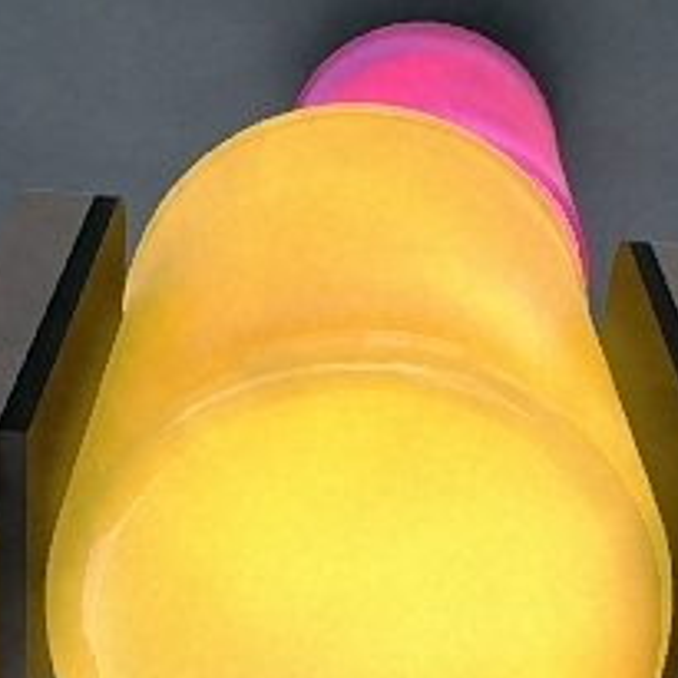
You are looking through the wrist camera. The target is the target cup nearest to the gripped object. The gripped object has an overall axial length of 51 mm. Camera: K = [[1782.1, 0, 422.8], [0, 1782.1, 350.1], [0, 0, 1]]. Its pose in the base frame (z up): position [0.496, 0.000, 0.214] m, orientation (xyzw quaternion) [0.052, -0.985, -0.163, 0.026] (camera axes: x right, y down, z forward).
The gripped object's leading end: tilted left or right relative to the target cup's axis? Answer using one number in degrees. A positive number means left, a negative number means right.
0
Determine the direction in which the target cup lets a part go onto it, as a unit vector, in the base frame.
[0.00, 0.00, -1.00]
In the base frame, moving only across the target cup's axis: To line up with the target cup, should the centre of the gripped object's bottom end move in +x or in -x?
-x
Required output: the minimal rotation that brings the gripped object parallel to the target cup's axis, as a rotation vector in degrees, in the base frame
[0, 0, 0]
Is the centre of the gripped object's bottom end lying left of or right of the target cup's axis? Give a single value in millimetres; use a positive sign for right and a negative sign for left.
-8
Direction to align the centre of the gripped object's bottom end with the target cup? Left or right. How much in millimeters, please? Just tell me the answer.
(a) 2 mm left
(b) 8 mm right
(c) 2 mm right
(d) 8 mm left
b
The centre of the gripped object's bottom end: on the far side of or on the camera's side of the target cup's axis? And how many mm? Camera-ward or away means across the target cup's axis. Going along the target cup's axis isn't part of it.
Camera's side, 4 mm
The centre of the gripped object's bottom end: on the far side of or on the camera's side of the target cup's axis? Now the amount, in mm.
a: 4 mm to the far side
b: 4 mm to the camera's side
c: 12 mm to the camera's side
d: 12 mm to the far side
b
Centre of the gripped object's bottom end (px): (356, 331)
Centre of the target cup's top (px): (440, 285)
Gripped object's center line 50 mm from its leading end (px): (361, 625)
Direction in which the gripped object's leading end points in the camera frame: [-0.04, -0.33, 0.94]
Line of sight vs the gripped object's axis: 19°
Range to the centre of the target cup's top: 16.7 cm
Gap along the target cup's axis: 23 mm
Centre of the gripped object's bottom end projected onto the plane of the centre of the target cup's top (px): (356, 252)
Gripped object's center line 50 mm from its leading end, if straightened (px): (355, 620)
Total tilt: 0°
